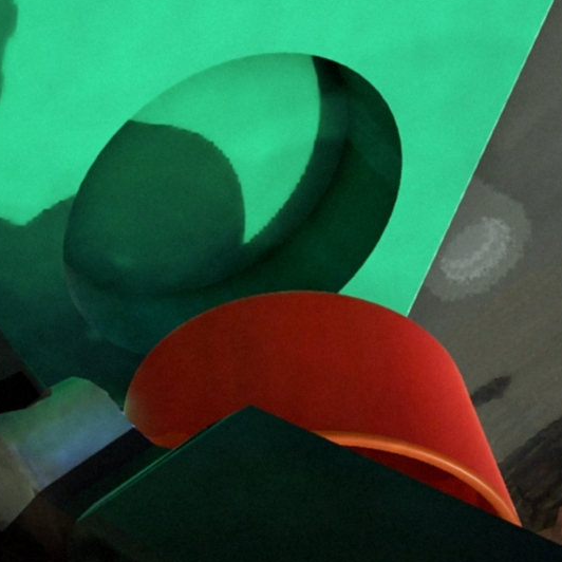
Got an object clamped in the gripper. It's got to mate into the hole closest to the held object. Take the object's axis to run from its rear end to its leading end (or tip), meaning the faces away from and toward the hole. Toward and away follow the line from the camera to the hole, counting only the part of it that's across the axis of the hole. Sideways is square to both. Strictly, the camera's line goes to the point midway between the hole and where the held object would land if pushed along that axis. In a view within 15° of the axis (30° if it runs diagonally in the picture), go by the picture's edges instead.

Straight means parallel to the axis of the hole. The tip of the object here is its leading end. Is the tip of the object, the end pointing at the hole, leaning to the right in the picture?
Yes
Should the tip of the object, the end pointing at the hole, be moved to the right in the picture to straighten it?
No
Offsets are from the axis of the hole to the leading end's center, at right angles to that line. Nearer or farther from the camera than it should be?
farther
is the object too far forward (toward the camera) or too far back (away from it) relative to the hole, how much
too far back, 27.0 mm
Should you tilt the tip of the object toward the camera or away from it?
toward
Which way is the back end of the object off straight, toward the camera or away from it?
Toward the camera, by 11°.
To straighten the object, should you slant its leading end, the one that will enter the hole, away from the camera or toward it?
toward
